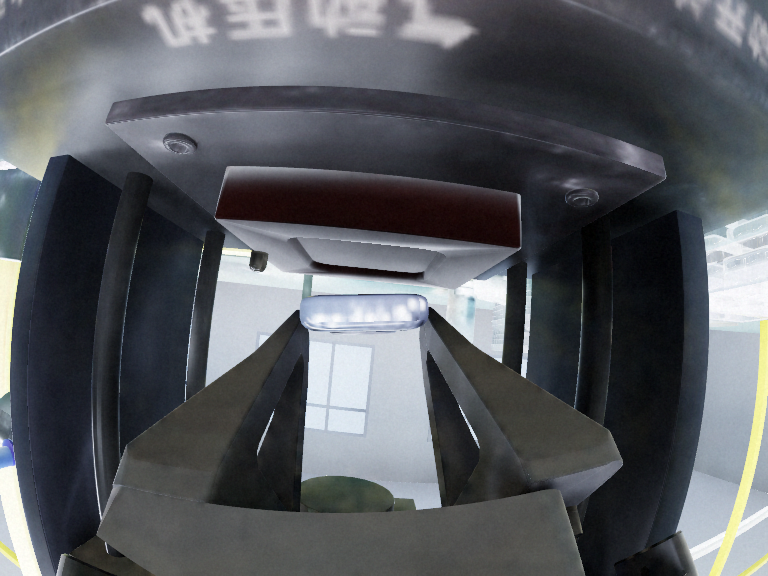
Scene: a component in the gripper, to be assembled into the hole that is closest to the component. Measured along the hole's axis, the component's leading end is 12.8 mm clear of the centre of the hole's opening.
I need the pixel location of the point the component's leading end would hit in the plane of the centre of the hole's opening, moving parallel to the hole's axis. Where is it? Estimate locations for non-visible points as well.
[366, 263]

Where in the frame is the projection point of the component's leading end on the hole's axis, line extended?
[362, 300]

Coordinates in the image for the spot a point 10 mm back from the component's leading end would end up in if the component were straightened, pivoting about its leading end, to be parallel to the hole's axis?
[359, 329]

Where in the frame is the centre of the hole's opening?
[366, 263]

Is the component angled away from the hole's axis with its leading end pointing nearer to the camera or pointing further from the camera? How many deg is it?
nearer, 1.0 degrees

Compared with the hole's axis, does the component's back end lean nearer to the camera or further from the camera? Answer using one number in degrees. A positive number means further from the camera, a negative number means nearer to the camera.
1.0

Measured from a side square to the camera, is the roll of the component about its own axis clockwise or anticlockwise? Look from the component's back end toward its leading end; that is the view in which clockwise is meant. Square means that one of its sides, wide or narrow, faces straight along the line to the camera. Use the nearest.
clockwise

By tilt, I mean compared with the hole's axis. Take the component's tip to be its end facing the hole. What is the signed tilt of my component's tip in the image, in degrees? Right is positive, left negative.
-7.2°

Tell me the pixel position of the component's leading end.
[362, 300]

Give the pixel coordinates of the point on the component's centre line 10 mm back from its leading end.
[363, 330]

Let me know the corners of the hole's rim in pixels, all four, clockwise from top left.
[280, 235], [452, 252], [424, 282], [311, 270]

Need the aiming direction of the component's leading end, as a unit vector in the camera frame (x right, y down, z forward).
[-0.03, -0.99, 0.12]
